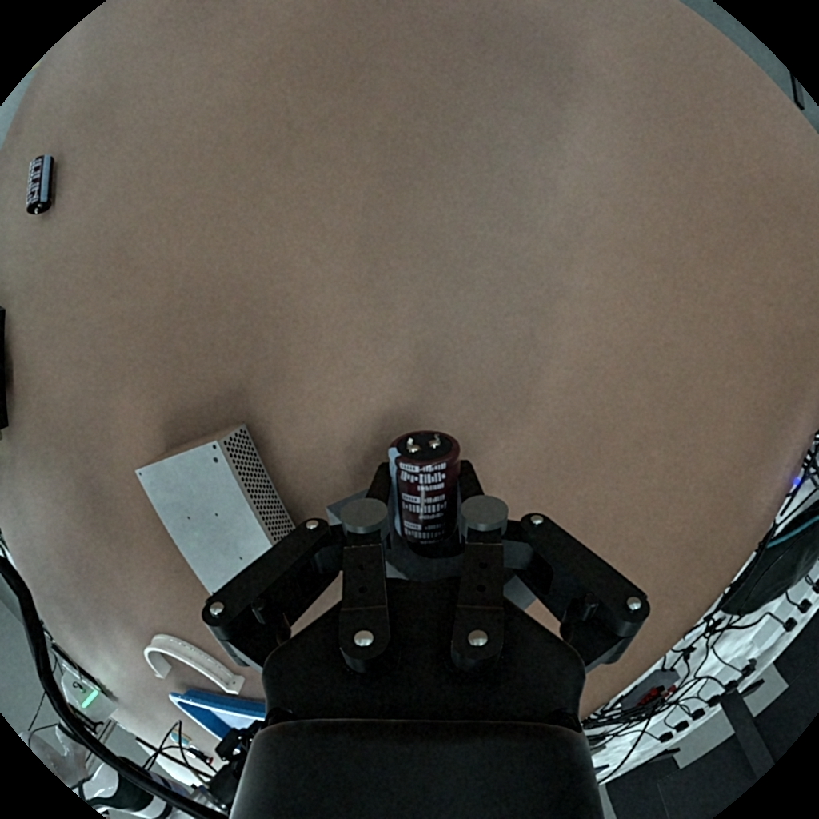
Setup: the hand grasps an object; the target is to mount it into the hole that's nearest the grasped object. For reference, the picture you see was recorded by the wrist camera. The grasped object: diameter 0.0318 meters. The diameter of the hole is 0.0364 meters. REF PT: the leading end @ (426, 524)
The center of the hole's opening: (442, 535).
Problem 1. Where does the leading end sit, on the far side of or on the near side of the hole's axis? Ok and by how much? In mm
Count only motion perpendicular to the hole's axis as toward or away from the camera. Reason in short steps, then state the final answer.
Leading end at (426, 524), hole at (442, 535)
Gap along the axis ≈ 4.8 mm
Pushed straight in, it lands at (427, 531)
Its miss has a component of 6.0 px to the far side
Scale that way ≈ 1.14 px/mm
Offset = 6.0 / 1.14 = 5.3 mm
Answer: 5.3 mm to the far side

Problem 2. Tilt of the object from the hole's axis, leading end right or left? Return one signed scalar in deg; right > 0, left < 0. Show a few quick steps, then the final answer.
Leading end at (426, 524)
50 mm back along its center line: (424, 437)
If it were straight, that would be at (411, 433)
The difference has a component of 11.8 px right
At about 2.26 px/mm, that's 11.8 / 2.26 = 5.2 mm
Its tail end leans asin(5.2 / 50) = 6° that way, so its leading end points left
Answer: -6

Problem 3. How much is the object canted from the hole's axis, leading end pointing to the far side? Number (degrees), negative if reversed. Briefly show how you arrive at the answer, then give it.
If it were straight, the object would be seen about 55° from end-on
It's seen about 48° from end-on
Its tail end leans 55 - 48 = 7° to the near side, so its leading end points to the far side
Answer: +7
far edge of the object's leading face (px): (424, 504)
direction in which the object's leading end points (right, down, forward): [0.05, 0.92, 0.40]
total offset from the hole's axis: 8.9 mm
